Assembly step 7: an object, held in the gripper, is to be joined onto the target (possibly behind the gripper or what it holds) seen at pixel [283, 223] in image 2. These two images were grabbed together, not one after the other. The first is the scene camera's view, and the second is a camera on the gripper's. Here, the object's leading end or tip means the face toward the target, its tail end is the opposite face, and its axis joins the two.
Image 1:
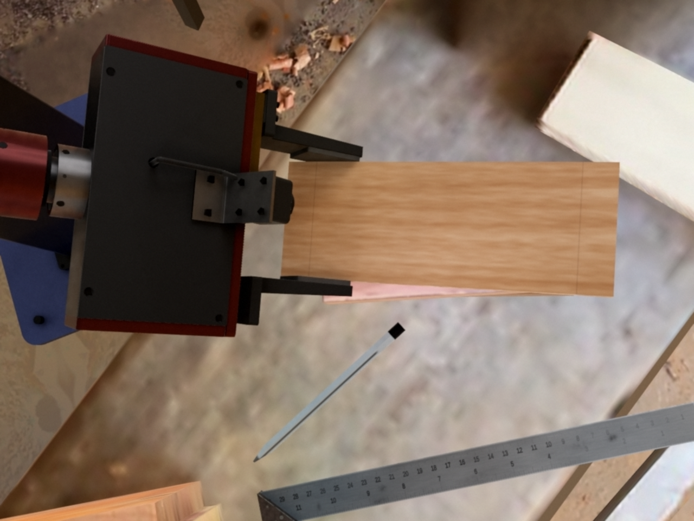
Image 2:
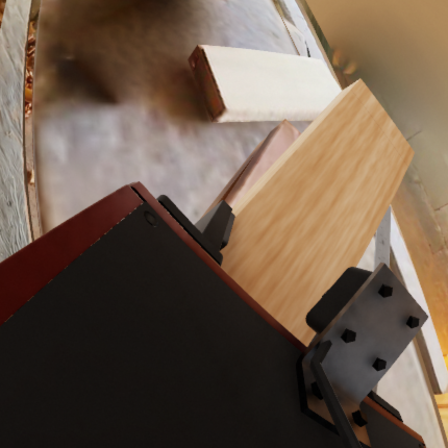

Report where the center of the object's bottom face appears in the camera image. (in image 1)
(444, 227)

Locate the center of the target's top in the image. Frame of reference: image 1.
(446, 236)

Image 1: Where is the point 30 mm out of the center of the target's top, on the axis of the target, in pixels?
(446, 228)

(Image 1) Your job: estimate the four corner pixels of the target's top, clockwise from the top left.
(317, 188), (575, 167), (587, 287), (322, 303)

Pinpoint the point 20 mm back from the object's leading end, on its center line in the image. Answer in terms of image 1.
(438, 223)

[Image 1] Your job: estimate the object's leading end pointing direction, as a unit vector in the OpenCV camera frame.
[0.32, 0.07, 0.94]

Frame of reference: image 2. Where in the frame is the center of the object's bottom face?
(310, 208)

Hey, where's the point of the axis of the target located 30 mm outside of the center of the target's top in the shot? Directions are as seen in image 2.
(312, 208)

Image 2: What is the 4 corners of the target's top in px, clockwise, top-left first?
(285, 117), (349, 178), (281, 363), (173, 293)

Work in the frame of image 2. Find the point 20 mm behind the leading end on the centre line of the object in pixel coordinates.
(331, 202)

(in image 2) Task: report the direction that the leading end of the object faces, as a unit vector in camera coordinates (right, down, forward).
[-0.54, 0.29, 0.79]

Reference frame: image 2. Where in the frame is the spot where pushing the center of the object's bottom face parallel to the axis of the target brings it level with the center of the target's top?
(282, 223)

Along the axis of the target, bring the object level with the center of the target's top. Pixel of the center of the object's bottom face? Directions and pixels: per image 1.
(445, 235)

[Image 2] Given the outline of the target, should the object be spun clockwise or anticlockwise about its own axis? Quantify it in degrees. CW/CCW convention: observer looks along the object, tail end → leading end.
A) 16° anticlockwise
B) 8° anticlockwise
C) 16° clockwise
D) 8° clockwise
B

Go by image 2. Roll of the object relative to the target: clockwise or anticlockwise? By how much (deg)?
clockwise, 8°

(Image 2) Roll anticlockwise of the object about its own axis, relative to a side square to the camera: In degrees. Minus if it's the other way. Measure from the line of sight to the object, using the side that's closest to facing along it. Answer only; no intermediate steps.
+29

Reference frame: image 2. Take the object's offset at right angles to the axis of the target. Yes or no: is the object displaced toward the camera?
Yes

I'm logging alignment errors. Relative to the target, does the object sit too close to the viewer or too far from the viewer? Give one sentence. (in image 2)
It sits too close to the viewer.

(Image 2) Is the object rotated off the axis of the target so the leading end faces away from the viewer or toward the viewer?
away

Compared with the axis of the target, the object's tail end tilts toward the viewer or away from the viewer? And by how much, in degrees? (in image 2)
toward, 8°

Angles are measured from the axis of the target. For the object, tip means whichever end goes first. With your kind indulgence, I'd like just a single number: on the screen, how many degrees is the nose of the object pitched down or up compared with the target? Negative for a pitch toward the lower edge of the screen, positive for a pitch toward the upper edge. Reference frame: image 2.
+7°

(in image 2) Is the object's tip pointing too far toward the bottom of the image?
No
